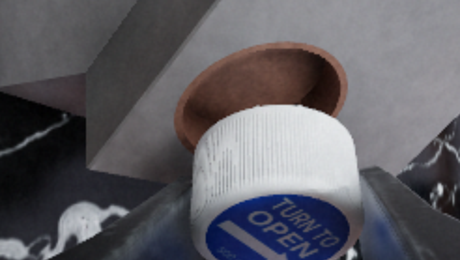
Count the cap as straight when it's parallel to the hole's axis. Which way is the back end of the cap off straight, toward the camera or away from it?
Toward the camera, by 2°.
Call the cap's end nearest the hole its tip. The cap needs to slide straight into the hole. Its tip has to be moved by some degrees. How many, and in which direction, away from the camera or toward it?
2 degrees, toward the camera.
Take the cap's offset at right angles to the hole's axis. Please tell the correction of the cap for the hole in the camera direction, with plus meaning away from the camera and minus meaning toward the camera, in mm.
-6 mm
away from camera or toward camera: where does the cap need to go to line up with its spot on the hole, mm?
toward camera, 6 mm
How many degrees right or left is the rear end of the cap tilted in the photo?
12° left.
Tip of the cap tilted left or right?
Right
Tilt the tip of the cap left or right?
Left
